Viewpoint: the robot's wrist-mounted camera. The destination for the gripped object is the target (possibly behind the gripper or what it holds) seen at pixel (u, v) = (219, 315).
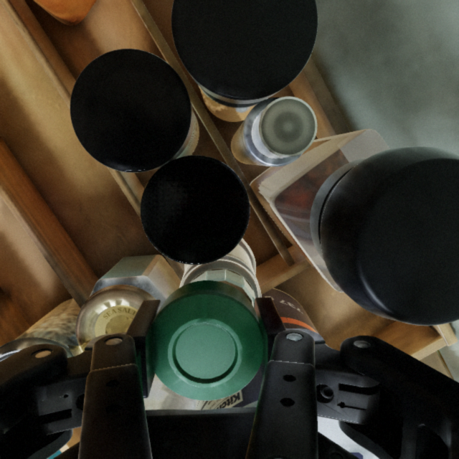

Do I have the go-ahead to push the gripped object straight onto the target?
Not yet. Shift the gripped object 4.8 mm to the right and 2.8 mm away from the viewer. Then push it straight on.
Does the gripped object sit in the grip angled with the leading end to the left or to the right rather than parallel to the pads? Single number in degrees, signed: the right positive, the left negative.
1.8
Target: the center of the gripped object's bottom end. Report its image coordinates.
(207, 329)
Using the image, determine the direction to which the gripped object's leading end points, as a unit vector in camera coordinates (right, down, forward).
[-0.02, -0.18, 0.98]
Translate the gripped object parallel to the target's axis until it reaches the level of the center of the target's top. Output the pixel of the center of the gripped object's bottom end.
(208, 309)
